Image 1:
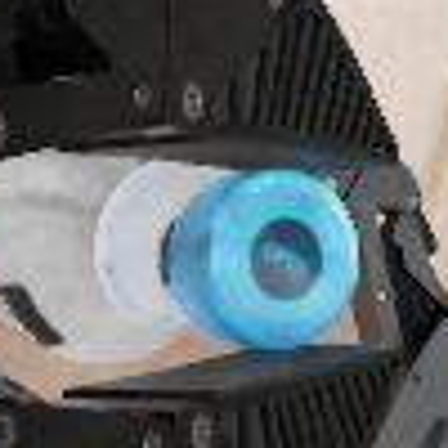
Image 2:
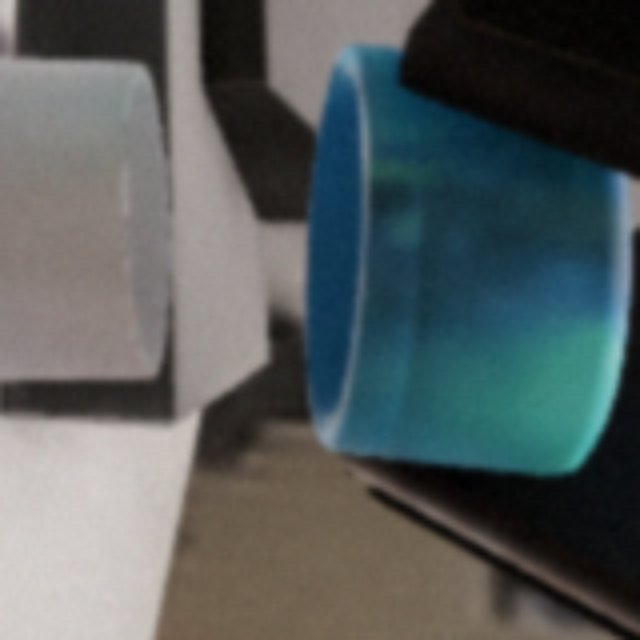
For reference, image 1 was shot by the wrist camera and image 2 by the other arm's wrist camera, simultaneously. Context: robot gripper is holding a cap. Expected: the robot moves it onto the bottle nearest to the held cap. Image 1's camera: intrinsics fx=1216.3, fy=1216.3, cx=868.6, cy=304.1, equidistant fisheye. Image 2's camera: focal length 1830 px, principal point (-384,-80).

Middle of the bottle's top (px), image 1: (208,256)
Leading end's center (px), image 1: (245,259)
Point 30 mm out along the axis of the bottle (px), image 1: (291,288)
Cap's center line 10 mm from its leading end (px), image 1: (269,259)
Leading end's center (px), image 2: (333,243)
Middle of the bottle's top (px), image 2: (147,218)
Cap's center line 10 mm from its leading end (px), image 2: (474,258)
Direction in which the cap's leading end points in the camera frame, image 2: [-0.97, -0.07, 0.24]
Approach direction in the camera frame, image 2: [-0.91, 0.06, 0.41]
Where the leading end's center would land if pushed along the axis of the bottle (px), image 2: (149,240)
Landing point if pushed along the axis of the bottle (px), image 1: (209,246)
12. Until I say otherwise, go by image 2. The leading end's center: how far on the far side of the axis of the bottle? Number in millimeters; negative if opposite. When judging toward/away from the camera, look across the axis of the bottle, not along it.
0.8
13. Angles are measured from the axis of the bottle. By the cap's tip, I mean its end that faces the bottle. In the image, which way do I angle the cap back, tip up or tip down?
Tip down
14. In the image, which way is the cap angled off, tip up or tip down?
Tip up
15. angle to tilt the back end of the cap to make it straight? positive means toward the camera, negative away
+11.1°
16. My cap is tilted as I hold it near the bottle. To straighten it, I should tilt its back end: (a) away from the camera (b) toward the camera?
b
